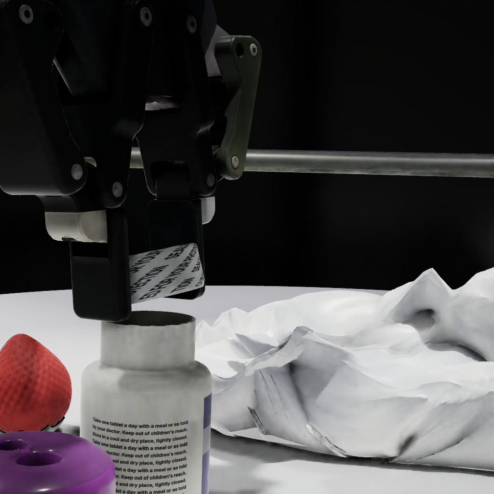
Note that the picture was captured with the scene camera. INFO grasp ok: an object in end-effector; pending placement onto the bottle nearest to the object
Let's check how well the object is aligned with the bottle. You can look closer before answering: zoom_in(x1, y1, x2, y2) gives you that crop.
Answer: zoom_in(60, 220, 230, 390)
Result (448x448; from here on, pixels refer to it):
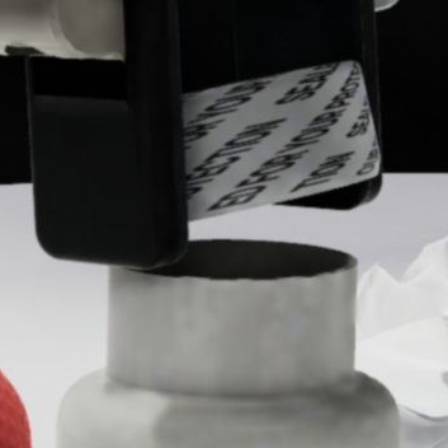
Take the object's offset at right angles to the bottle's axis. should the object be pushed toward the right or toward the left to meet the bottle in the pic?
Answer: toward the left
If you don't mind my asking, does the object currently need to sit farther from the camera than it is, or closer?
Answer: closer
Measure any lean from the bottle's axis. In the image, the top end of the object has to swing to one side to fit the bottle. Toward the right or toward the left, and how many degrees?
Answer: Toward the right, 14°
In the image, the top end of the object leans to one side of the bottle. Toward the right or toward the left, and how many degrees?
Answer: Toward the left, 14°
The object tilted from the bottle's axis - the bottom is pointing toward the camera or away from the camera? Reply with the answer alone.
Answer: toward
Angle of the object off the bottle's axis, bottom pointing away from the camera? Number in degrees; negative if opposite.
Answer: -6
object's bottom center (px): (242, 205)
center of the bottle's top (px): (234, 258)
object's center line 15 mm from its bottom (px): (219, 98)
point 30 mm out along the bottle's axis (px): (239, 36)
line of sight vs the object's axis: 88°
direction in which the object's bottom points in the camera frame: [0.21, 0.98, 0.00]
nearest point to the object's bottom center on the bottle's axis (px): (235, 210)
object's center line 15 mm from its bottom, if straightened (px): (245, 96)
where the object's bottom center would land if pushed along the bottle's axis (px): (241, 252)
